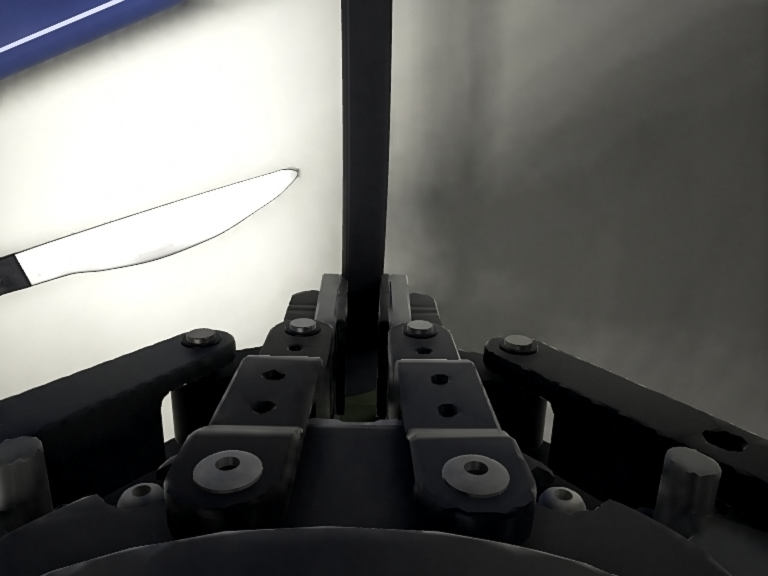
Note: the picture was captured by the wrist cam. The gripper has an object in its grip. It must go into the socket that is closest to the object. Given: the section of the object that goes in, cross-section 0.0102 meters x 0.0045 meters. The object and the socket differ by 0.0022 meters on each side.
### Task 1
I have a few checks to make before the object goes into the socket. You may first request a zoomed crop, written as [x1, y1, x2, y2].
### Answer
[290, 290, 440, 440]
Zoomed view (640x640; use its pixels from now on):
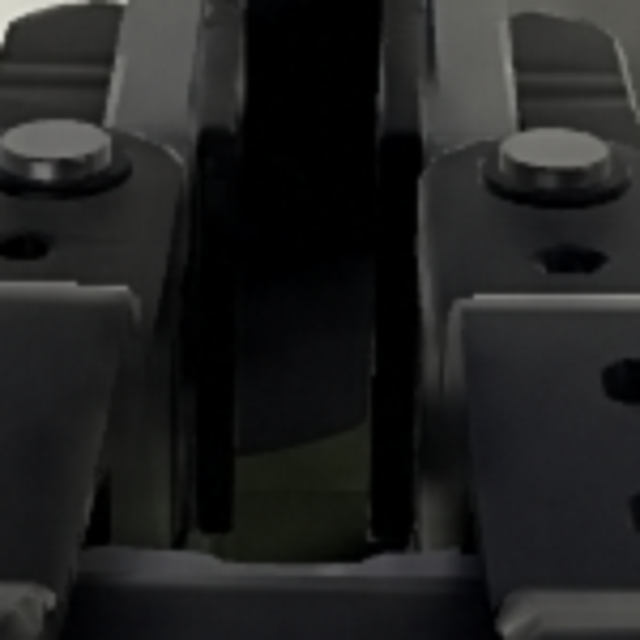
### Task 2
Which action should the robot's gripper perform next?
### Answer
Turn the object 25° clockwise, as seen from its back end. Move the object 2.1 mm right and 7.3 mm closer to the camera. Then guide it straight in.
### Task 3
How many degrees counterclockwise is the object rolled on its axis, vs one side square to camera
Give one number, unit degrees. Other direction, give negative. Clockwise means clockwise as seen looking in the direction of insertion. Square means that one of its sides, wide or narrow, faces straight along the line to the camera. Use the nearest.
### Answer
25
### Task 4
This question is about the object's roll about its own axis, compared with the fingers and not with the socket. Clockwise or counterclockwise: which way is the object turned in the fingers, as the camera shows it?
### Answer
counterclockwise
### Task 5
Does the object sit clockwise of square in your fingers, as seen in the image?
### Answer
No
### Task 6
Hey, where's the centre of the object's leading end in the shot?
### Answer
(290, 444)
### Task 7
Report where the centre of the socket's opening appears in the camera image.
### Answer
(322, 527)
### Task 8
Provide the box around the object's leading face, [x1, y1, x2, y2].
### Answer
[211, 417, 365, 470]
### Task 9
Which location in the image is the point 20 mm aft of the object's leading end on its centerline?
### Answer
(293, 161)
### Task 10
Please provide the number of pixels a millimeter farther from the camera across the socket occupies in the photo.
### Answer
8.7
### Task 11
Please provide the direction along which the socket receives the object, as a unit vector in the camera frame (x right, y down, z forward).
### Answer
[-0.03, 0.94, 0.35]
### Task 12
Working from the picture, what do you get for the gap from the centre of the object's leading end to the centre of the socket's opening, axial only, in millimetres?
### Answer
1.6 mm
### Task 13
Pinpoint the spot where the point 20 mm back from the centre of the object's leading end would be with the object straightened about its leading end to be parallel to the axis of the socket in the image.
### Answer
(294, 160)
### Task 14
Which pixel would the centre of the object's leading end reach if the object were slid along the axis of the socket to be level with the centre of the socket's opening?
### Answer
(289, 466)
